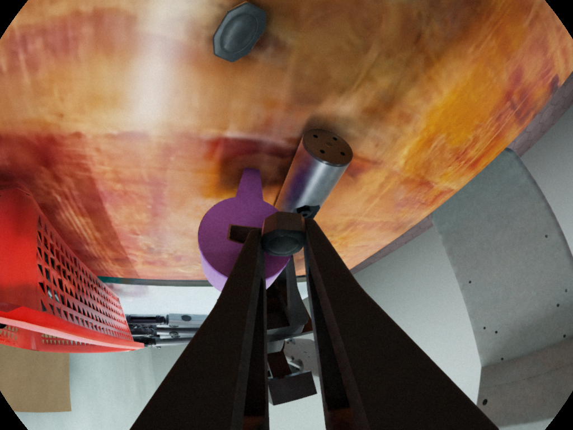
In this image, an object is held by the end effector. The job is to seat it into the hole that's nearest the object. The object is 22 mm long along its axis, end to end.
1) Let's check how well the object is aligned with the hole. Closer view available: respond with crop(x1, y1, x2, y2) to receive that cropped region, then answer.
crop(190, 190, 340, 340)
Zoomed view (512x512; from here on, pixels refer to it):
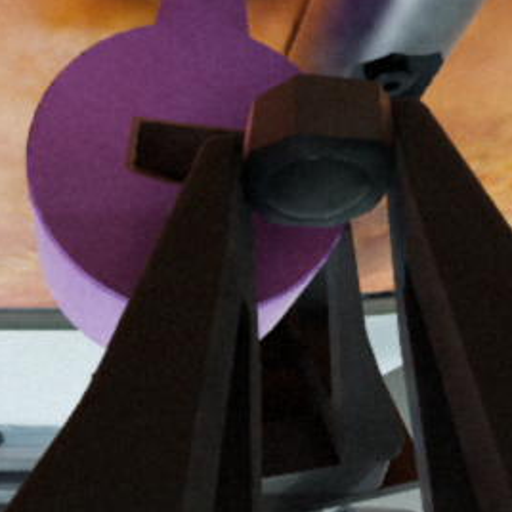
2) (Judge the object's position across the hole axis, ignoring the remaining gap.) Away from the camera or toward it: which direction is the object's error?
Toward the camera.
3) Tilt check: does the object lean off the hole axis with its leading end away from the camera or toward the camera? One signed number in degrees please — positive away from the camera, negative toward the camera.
6
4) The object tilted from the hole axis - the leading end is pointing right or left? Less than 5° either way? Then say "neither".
neither
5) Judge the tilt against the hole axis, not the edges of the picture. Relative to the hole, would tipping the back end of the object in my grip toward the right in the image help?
Yes
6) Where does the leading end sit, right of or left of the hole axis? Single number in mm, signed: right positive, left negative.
13.8
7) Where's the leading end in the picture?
(299, 200)
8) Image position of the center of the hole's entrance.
(193, 154)
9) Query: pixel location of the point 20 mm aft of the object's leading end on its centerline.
(334, 119)
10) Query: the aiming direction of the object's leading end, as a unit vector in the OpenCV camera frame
[-0.19, 0.48, 0.86]
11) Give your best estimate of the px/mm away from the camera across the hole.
6.7
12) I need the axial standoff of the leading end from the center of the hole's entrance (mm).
14.1 mm
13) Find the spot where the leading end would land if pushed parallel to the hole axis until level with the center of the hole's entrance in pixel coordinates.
(272, 246)
